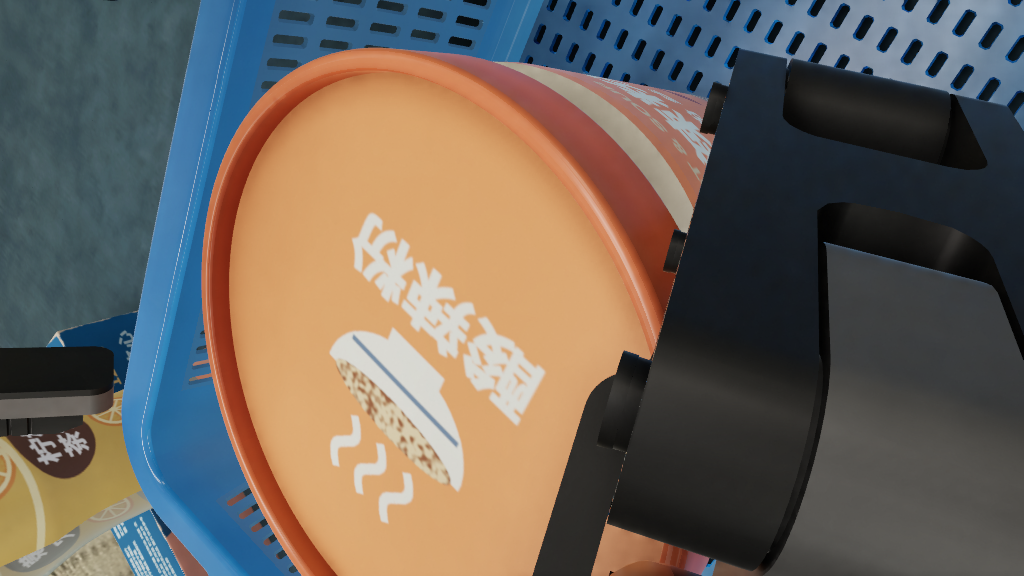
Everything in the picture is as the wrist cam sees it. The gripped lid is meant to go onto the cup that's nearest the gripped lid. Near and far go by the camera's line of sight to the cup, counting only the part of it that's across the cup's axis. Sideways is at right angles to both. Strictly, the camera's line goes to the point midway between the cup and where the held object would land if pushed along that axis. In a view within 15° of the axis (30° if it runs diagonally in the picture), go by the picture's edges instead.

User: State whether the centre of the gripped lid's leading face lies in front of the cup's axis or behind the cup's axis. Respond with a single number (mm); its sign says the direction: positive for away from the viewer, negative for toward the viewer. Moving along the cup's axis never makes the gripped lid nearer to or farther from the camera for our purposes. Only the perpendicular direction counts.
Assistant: -10.7

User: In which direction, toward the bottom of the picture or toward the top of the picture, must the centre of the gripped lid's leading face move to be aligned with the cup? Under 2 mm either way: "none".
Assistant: up

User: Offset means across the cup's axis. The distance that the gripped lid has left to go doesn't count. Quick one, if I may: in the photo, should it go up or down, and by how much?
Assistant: Up, 8.7 mm

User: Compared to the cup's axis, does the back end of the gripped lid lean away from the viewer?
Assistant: yes

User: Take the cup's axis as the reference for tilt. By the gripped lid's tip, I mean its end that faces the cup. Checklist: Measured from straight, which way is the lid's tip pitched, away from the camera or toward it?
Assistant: The tip is pitched 5° toward the camera.
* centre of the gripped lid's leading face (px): [448, 369]
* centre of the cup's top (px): [494, 304]
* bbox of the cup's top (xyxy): [328, 61, 720, 525]
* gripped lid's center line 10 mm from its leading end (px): [411, 386]
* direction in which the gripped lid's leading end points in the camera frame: [0.63, -0.22, 0.74]
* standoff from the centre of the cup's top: 34.3 mm
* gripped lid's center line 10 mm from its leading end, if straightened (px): [414, 386]
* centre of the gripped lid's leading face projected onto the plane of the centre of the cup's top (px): [543, 324]
